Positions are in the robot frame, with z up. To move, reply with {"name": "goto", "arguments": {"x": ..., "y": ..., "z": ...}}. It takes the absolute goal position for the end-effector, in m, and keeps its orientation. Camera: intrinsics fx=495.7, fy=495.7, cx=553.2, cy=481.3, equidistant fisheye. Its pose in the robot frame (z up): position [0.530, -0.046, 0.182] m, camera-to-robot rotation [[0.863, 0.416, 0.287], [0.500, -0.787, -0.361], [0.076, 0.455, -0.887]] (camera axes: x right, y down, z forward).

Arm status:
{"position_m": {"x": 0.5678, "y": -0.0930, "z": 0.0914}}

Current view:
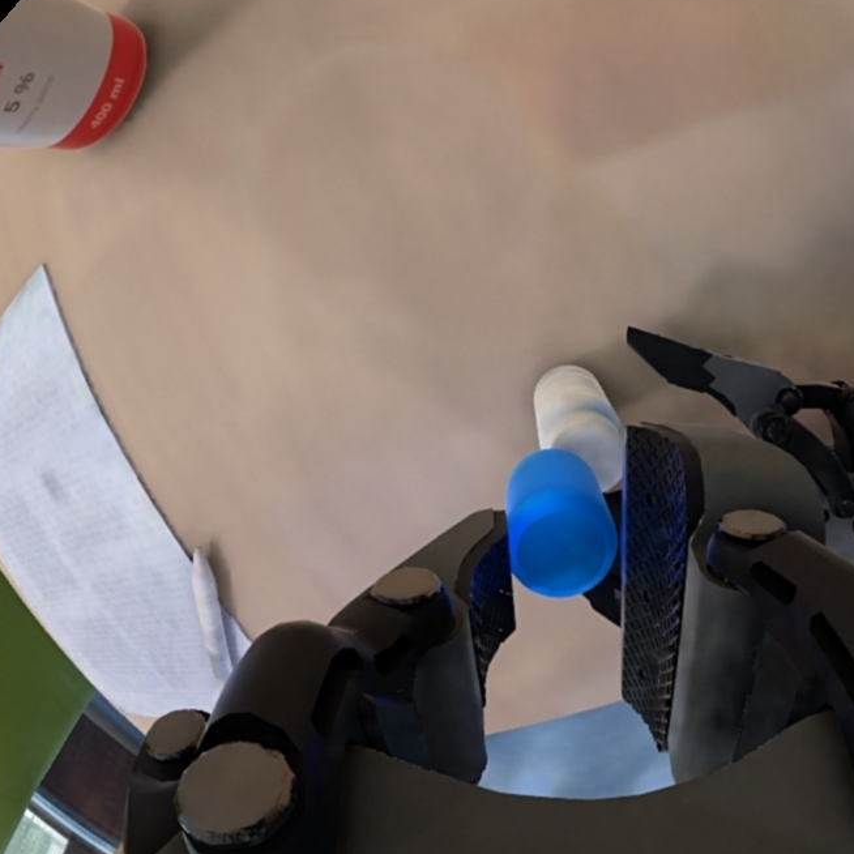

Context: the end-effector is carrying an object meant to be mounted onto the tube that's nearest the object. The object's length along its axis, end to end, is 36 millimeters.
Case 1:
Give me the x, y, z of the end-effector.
{"x": 0.5678, "y": -0.0930, "z": 0.0914}
